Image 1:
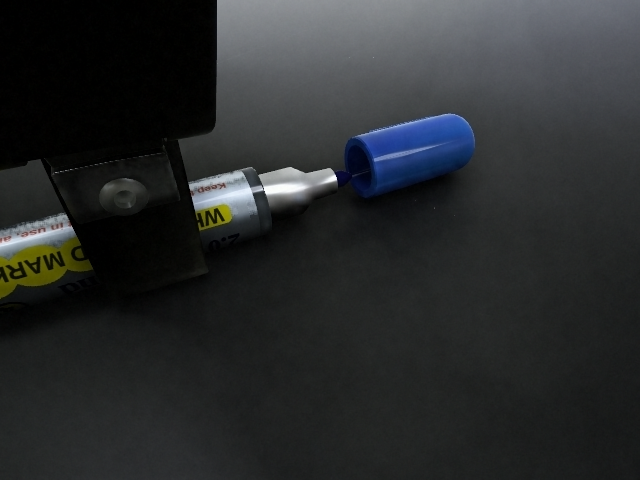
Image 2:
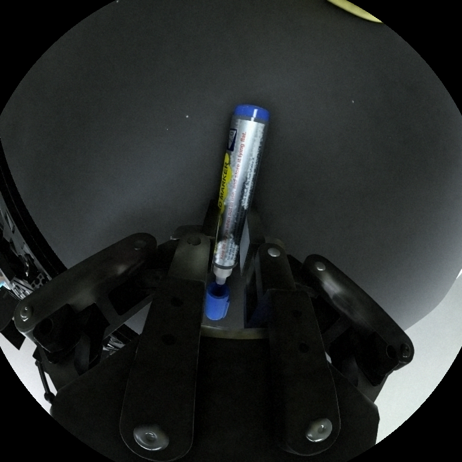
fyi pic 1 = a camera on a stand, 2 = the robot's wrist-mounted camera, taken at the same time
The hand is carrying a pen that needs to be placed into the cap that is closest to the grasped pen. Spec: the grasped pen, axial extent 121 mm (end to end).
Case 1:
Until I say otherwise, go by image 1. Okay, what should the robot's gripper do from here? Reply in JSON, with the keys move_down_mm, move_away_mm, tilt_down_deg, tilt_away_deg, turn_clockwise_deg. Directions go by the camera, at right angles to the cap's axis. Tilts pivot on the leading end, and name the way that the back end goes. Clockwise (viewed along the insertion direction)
{"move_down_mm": -1.3, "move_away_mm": -1.5, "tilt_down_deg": 1, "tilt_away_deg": 0, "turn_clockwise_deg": 0}
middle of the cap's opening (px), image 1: (359,168)
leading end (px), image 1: (351,175)
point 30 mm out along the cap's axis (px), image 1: (257,197)
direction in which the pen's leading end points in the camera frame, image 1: [0.90, -0.29, 0.32]
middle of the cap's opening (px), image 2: (218,289)
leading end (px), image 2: (219,286)
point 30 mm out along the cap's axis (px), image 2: (223,261)
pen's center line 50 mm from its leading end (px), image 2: (229,232)
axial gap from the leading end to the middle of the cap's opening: 2 mm
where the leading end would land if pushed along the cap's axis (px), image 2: (219,287)
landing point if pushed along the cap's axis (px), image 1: (357,173)
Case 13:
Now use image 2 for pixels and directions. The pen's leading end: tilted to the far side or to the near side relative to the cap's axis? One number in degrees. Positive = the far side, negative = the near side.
0
